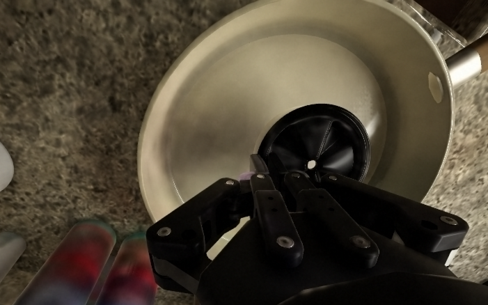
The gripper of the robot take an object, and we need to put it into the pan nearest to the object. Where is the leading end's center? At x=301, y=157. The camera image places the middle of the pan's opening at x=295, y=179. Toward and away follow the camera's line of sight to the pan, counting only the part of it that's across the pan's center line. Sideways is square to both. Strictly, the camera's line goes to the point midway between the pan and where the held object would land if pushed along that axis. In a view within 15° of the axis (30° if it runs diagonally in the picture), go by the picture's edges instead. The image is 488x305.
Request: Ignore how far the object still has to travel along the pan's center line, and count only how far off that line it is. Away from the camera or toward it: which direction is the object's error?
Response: Toward the camera.

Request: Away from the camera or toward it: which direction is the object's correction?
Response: Away from the camera.

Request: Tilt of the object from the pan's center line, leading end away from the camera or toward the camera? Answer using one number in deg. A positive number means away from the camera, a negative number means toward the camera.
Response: 4.4

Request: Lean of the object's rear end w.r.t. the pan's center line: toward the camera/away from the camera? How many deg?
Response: toward, 4.4°
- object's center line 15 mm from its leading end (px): x=307, y=162
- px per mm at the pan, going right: 1.1
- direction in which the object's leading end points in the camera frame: [-0.03, -0.36, 0.93]
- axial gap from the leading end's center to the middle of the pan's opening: 4 mm
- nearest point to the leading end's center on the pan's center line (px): x=296, y=181
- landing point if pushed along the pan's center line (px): x=299, y=155
